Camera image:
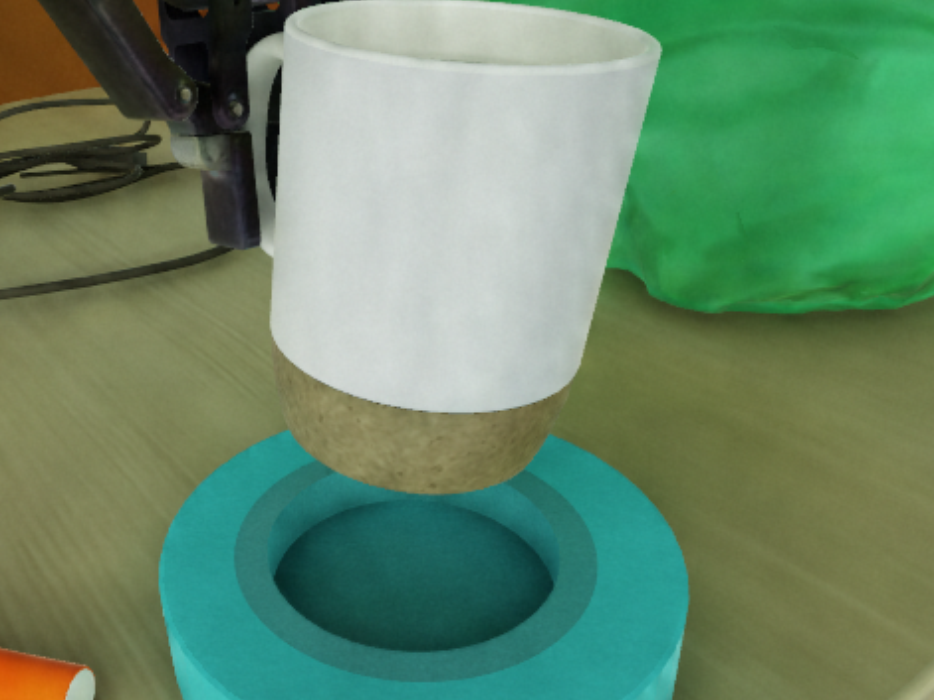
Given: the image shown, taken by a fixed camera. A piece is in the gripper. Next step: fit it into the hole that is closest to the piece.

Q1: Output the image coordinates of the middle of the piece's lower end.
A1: [408, 422]

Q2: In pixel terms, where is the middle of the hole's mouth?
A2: [408, 543]

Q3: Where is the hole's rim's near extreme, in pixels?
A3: [411, 651]

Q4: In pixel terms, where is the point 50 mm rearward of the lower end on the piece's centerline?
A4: [431, 269]

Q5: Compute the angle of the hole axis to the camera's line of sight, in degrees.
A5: 49°

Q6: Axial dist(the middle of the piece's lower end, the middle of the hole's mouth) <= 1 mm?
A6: No

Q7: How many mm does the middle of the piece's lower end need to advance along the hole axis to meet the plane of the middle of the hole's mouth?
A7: 27.6 mm

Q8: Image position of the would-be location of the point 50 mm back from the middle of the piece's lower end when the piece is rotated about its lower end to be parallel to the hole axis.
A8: [405, 270]

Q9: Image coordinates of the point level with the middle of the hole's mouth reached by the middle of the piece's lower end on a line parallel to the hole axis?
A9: [409, 495]

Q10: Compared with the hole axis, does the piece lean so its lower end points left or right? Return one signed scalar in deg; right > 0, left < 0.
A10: -8

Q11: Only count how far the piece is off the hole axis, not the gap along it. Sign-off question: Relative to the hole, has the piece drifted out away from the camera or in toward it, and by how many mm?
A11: Out away from the camera, 23.1 mm

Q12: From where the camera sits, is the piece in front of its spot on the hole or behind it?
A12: behind

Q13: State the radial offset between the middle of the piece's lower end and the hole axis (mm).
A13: 23.1 mm
